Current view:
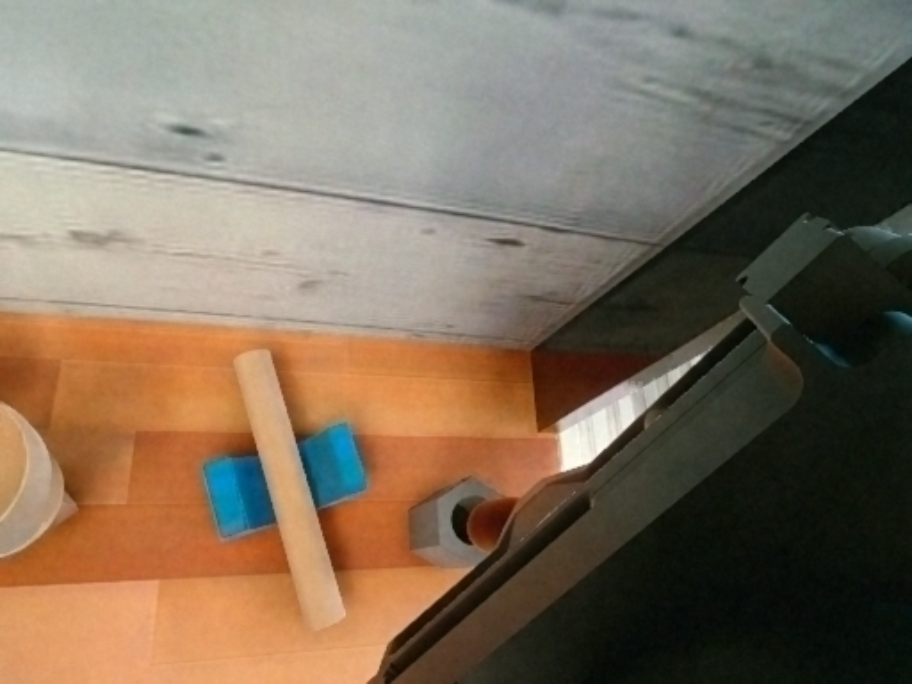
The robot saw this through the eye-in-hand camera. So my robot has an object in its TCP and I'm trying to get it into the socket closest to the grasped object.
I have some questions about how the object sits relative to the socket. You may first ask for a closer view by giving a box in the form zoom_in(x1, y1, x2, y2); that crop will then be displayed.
zoom_in(380, 470, 560, 650)
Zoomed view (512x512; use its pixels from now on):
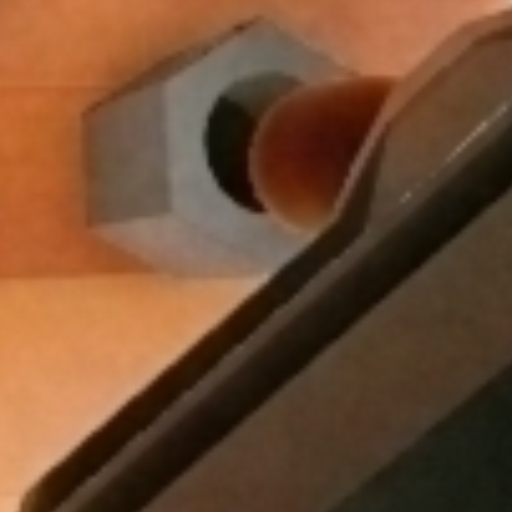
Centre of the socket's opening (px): (270, 142)
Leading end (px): (310, 162)
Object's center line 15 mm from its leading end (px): (353, 157)
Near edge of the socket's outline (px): (206, 156)
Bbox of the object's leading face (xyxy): [246, 92, 373, 233]
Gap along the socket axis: 25.6 mm
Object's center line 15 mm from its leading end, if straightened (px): (357, 152)
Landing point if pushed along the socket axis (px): (243, 176)
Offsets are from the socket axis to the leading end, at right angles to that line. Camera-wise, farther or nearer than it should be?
Nearer
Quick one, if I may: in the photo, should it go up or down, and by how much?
Up, 3.7 mm
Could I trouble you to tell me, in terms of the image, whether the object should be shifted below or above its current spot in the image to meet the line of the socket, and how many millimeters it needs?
Above, 3.7 mm
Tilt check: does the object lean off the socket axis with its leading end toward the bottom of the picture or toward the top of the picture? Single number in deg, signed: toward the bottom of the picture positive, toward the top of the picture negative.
-1.7
